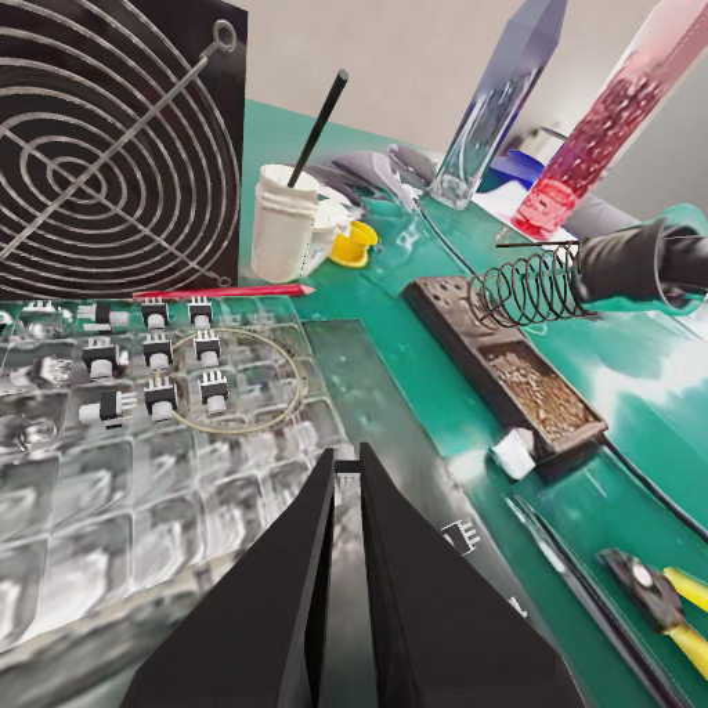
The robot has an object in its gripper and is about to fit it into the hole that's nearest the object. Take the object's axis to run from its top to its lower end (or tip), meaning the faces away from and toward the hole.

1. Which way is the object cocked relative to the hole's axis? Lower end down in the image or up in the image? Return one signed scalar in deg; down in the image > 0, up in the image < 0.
-11
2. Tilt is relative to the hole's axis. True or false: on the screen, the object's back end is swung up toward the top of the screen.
False
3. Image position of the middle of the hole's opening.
[336, 468]
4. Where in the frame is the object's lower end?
[343, 471]
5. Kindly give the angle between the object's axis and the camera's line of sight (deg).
17
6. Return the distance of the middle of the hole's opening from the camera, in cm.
12.9 cm
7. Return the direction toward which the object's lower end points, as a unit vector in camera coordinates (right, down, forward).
[-0.25, 0.52, 0.82]
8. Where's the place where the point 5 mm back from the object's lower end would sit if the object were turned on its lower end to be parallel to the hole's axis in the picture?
[347, 466]
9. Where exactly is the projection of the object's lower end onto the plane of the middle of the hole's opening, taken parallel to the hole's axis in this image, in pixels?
[341, 474]
